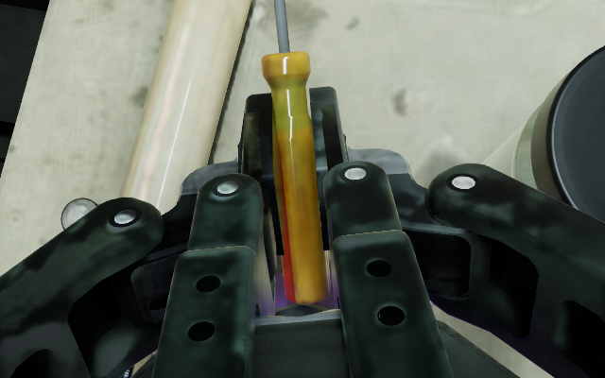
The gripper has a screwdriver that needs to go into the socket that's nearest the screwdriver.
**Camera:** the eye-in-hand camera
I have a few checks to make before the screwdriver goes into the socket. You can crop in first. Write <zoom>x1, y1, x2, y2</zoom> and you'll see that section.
<zoom>190, 80, 480, 370</zoom>
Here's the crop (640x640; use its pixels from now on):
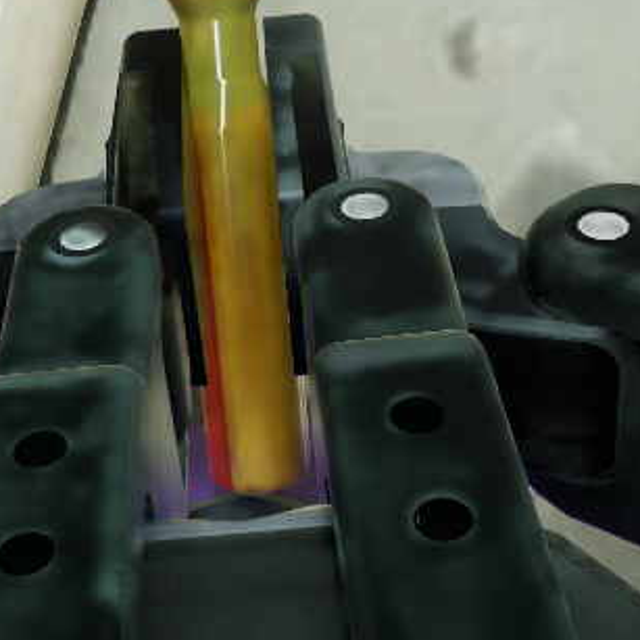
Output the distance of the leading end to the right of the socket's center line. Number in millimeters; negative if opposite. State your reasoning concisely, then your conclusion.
Leading end at (261, 478), socket at (239, 529)
Gap along the axis ≈ 3.5 mm
Pushed straight in, it lands at (264, 505)
Its miss has a component of 26.9 px to the right
Scale that way ≈ 8.79 px/mm
Offset = 26.9 / 8.79 = 3.1 mm
=> 3.1
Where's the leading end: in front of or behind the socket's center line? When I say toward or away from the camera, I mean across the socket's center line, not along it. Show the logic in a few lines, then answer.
Leading end at (261, 478), socket at (239, 529)
Gap along the axis ≈ 3.5 mm
Pushed straight in, it lands at (264, 505)
Its miss has a component of 21.0 px away from the viewer
Scale that way ≈ 4.59 px/mm
Offset = 21.0 / 4.59 = 4.6 mm
=> behind
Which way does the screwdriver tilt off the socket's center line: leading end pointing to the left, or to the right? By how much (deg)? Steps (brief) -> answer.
Leading end at (261, 478)
50 mm back along its center line: (218, 40)
If it were straight, that would be at (223, 49)
The difference has a component of 3.4 px to the left
At about 9.55 px/mm, that's 3.4 / 9.55 = 0.4 mm
Its back end leans asin(0.4 / 50) = 0° that way
=> 0°
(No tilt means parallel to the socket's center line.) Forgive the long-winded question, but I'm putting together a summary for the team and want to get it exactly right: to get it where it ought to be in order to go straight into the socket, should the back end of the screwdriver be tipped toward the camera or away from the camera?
Toward
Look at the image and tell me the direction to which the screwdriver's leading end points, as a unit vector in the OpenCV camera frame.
[0.09, 0.97, 0.22]
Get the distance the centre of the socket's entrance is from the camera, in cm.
16.3 cm
